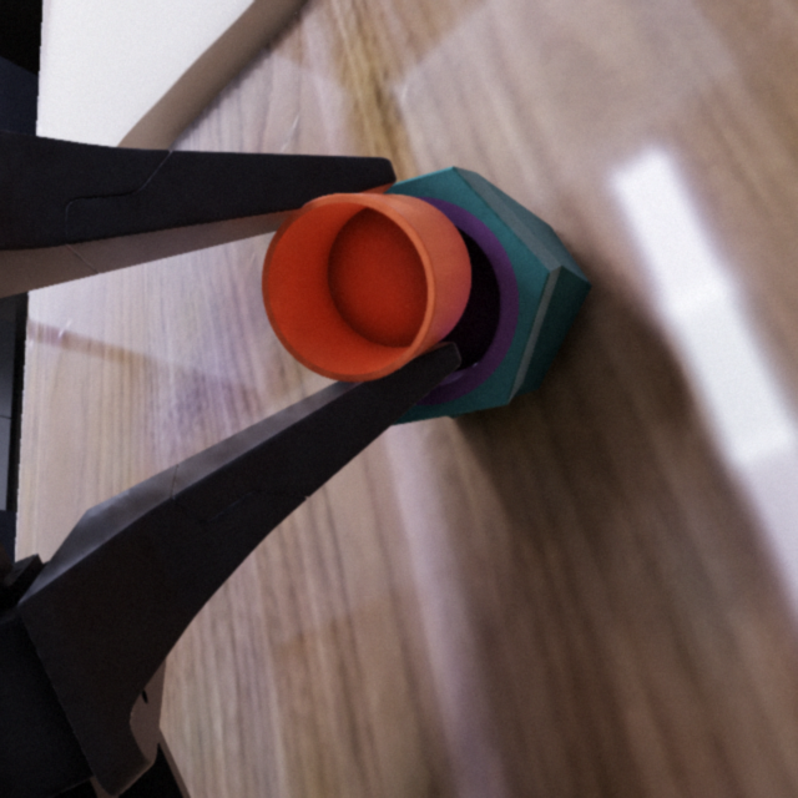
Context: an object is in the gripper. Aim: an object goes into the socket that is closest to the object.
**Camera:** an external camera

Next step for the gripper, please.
Move the object 5.9 mm toward the bottom of the picture. Then push it straight in.
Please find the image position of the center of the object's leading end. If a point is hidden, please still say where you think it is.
[396, 275]
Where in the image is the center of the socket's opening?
[414, 304]
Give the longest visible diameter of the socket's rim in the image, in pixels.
174
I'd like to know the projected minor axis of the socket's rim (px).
165
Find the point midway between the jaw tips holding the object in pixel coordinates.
[415, 254]
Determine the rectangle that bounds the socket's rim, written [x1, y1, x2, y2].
[333, 215, 500, 388]
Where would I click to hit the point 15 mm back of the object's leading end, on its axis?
[368, 283]
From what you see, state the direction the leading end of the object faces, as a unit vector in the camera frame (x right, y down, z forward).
[0.31, -0.24, 0.92]
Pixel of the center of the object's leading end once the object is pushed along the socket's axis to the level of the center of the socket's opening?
[399, 274]
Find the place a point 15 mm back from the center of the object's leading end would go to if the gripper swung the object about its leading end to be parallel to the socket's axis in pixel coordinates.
[370, 281]
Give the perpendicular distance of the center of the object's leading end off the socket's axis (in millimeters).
6.0
